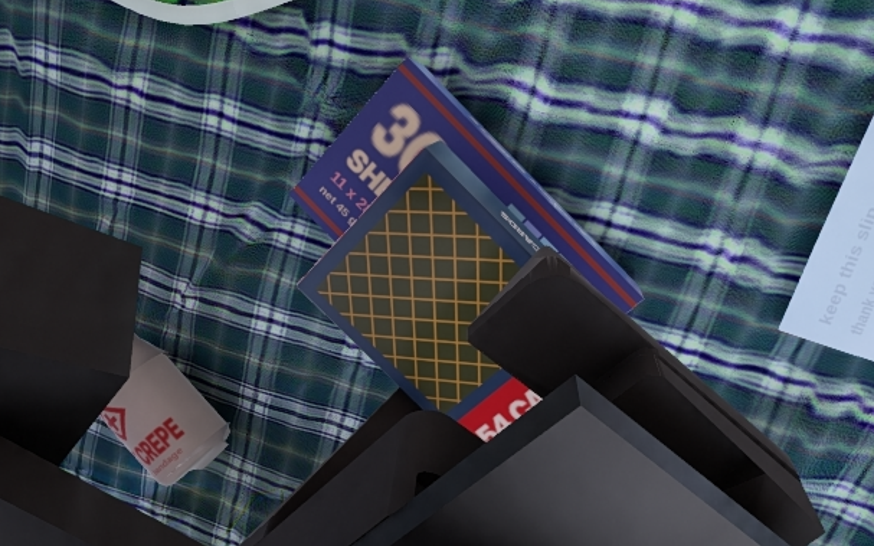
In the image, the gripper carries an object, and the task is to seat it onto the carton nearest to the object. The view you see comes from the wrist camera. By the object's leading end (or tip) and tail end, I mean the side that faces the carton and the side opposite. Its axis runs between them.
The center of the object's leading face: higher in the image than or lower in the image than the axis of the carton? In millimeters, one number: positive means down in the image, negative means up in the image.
+15.5

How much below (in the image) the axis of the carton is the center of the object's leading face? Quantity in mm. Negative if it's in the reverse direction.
+15.5
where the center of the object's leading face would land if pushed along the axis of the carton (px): (492, 289)
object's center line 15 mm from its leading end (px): (469, 328)

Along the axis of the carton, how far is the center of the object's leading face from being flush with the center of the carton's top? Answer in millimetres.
Hard to tell from nearly end-on: about 26 to 49 mm. A side view would settle it.
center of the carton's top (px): (458, 244)
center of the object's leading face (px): (479, 310)
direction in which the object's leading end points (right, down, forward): [0.24, -0.33, 0.91]
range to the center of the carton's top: 22.4 cm

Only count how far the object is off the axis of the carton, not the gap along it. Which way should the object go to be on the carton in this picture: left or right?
left
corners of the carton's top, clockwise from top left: (406, 53), (646, 299), (506, 418), (285, 194)

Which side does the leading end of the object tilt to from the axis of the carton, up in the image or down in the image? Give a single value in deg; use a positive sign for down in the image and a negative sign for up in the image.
-7

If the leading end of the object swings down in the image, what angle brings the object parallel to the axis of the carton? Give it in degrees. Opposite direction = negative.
+7

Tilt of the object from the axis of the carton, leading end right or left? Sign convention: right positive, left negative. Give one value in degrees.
+3
